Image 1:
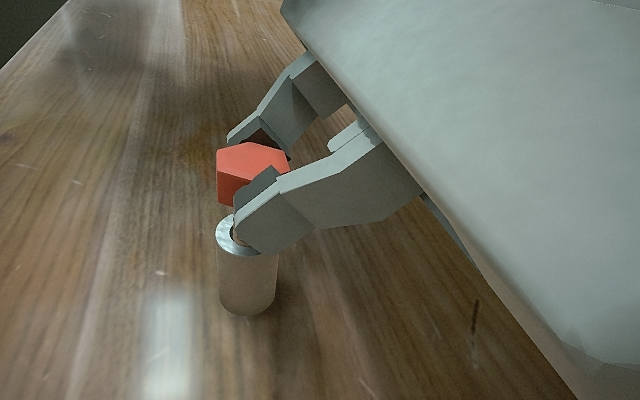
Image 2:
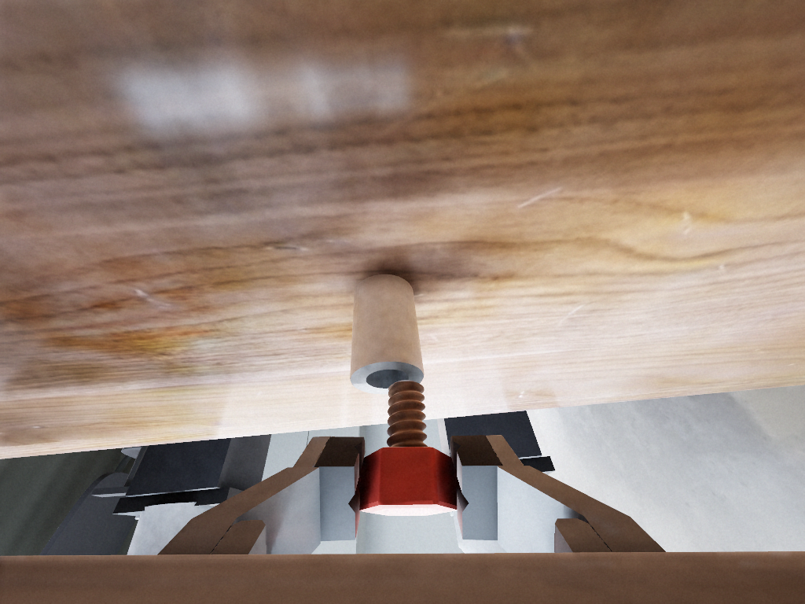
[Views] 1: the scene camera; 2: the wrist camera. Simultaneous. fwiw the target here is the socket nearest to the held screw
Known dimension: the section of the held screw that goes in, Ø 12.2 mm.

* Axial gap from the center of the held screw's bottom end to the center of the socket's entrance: 3.0 mm
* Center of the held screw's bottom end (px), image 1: (249, 238)
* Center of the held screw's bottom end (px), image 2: (406, 386)
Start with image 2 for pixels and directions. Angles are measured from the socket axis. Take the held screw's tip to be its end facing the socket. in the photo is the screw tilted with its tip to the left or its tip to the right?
right
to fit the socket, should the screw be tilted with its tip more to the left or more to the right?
left
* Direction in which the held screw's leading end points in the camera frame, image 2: [0.00, -0.74, 0.67]
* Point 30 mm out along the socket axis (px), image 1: (249, 170)
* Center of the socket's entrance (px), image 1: (248, 232)
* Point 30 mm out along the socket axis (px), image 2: (391, 481)
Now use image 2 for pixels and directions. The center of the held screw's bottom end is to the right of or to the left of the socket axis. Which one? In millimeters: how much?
Right, 6.3 mm
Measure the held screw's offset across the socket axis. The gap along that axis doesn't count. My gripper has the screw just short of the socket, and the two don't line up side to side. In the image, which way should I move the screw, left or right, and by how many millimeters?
Left, 6.3 mm
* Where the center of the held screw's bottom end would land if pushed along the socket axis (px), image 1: (249, 243)
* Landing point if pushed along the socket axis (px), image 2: (405, 378)
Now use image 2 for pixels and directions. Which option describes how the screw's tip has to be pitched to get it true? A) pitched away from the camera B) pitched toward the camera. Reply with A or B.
B
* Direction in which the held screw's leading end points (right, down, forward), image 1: [-0.15, 0.81, 0.57]
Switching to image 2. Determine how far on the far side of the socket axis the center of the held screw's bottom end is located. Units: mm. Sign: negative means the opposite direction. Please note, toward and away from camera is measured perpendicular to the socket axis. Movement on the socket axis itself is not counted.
0.3
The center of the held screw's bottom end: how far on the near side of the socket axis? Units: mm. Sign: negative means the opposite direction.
-0.3
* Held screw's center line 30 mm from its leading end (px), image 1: (252, 170)
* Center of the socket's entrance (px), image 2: (387, 379)
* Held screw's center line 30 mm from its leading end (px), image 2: (407, 492)
